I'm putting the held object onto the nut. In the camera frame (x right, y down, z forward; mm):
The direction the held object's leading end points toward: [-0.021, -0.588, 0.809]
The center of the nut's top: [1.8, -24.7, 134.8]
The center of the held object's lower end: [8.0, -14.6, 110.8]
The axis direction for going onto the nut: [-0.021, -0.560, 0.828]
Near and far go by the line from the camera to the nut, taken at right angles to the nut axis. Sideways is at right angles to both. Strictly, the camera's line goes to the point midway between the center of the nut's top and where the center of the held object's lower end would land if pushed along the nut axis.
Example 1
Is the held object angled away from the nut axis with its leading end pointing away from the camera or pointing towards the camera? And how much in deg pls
towards, 2°
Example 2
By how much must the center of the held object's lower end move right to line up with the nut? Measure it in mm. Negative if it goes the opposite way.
-6.3
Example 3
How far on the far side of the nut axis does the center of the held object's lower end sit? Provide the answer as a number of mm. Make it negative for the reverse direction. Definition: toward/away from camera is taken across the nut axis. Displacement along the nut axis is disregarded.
-4.3
